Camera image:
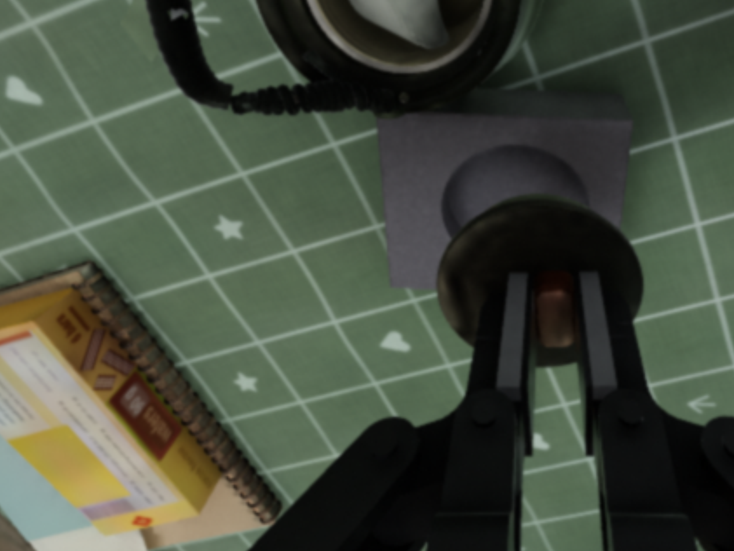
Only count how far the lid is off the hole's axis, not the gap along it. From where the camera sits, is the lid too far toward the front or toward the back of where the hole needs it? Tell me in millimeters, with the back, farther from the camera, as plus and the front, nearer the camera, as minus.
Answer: -12.9 mm
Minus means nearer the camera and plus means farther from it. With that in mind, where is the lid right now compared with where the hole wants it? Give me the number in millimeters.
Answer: -12.9 mm
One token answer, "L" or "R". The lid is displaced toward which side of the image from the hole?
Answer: R
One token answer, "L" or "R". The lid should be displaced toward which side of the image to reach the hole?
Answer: L
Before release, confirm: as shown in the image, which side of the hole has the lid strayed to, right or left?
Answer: Right
